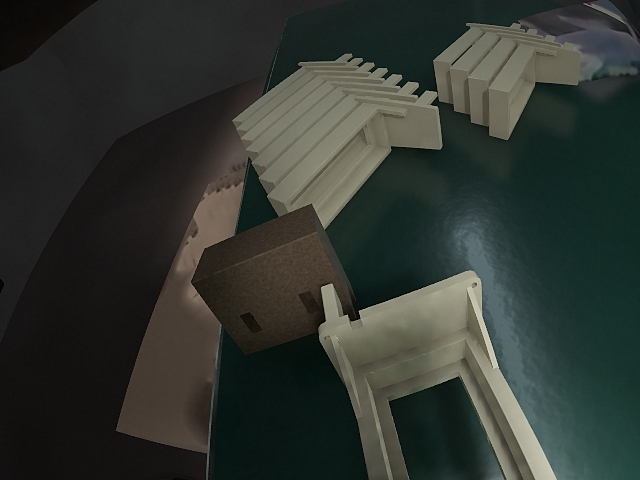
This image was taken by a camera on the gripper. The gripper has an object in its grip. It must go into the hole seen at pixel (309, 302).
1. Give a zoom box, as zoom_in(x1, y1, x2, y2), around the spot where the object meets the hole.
zoom_in(220, 180, 410, 370)
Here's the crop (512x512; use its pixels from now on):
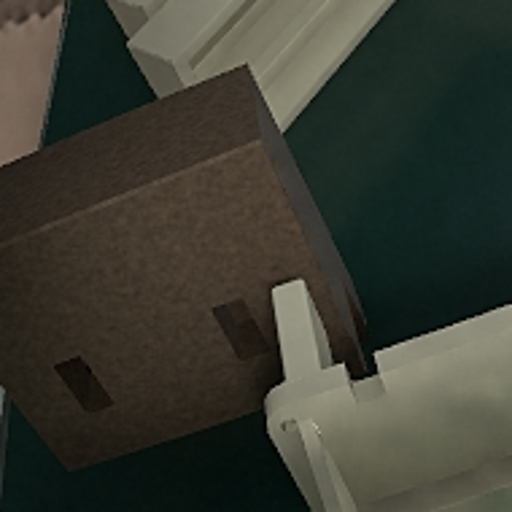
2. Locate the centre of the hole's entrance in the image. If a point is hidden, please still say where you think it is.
(241, 330)
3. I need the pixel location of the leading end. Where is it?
(299, 310)
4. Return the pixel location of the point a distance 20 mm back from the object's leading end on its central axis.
(317, 405)
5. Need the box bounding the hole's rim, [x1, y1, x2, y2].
[210, 296, 271, 362]
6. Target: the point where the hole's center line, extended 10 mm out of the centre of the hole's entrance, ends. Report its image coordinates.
(245, 370)
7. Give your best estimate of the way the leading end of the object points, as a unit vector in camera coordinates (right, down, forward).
[-0.09, -0.50, 0.86]
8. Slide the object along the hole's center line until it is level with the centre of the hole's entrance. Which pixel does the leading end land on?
(291, 273)
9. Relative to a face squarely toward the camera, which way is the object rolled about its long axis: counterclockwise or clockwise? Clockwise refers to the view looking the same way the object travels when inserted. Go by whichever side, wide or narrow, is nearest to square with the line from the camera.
counterclockwise
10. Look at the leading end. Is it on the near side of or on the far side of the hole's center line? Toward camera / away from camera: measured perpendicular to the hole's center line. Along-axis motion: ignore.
near side
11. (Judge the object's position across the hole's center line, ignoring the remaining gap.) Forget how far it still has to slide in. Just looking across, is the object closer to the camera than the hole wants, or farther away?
closer
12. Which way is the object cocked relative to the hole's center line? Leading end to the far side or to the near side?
near side
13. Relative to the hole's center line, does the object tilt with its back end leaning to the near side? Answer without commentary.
no
